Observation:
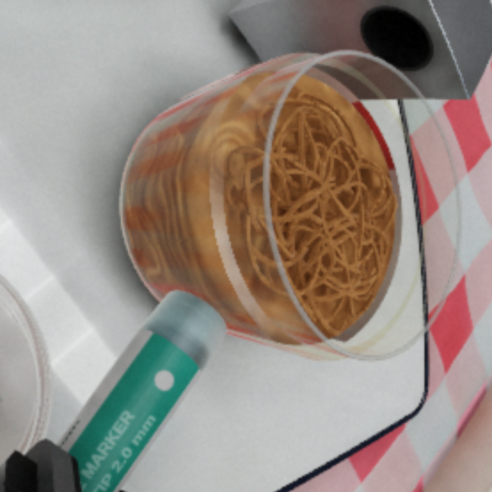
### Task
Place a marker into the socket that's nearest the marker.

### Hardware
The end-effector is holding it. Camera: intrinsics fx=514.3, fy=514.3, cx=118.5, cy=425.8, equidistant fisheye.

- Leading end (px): [199, 309]
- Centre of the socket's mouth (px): [396, 39]
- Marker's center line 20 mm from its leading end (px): [147, 382]
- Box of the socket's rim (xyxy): [364, 9, 429, 68]
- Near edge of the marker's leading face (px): [207, 299]
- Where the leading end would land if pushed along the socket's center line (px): [383, 58]
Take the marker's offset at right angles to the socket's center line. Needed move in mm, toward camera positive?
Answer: 9.8 mm
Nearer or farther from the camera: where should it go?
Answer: nearer
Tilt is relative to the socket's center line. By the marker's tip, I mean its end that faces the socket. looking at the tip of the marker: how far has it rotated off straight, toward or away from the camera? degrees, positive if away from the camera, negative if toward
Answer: +4°
